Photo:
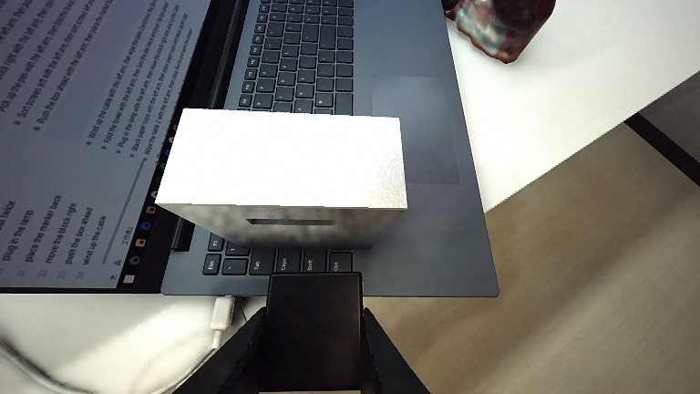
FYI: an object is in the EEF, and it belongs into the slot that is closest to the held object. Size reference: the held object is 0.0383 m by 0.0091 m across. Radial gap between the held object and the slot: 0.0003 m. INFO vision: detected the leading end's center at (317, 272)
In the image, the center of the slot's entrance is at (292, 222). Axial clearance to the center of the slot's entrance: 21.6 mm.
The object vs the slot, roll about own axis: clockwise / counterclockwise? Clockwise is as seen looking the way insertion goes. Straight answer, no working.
Counterclockwise

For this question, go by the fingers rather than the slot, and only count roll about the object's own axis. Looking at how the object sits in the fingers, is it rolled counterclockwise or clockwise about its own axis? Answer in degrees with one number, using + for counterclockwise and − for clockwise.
1

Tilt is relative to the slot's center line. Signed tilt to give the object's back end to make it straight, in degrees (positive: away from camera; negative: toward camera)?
+3°

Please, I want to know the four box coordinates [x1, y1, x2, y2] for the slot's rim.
[244, 218, 336, 225]

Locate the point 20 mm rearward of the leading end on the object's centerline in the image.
(314, 325)

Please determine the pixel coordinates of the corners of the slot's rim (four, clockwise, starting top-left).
(244, 218), (336, 220), (335, 225), (251, 224)

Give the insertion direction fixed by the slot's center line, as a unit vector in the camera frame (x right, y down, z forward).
[0.00, -0.93, 0.36]

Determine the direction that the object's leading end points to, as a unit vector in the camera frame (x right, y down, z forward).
[-0.01, -0.91, 0.41]

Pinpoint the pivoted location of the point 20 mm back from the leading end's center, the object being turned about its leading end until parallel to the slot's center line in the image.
(314, 325)

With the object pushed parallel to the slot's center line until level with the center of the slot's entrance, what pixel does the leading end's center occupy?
(319, 223)

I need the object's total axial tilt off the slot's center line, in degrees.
3
